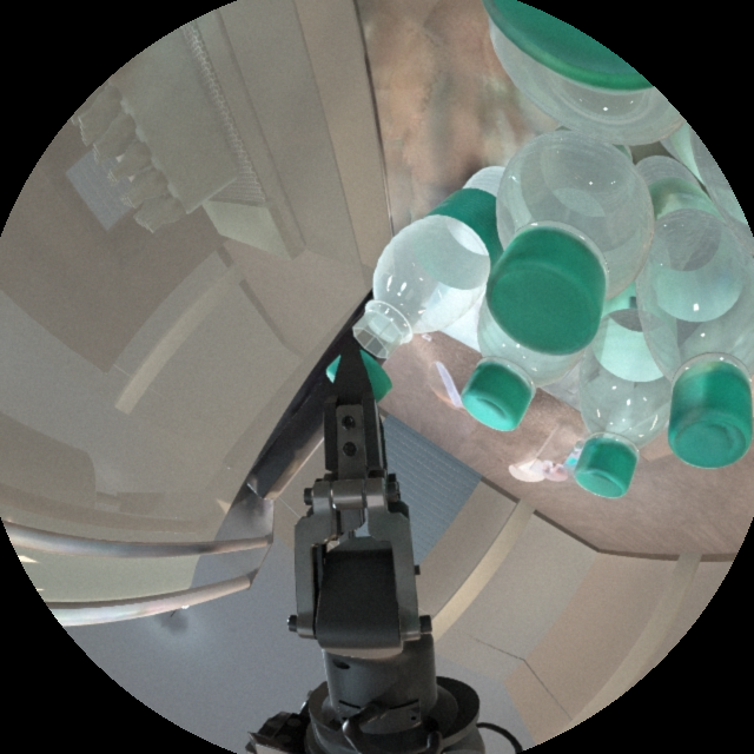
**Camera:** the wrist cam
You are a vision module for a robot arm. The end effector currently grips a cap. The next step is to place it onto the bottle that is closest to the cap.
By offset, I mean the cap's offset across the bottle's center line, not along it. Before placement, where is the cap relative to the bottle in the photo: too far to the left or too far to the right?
It's too far to the right.
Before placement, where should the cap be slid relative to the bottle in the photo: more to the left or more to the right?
It should be slid more to the left.
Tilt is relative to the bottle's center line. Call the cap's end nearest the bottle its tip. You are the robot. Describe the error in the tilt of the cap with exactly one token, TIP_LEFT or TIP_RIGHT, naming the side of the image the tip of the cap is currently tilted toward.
TIP_RIGHT
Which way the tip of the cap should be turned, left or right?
It should be turned to the left.
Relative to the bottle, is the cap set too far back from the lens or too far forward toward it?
Too far forward toward the lens, 3.7 mm.
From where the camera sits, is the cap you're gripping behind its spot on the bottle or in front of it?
In front
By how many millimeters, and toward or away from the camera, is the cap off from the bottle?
3.7 mm toward the camera.
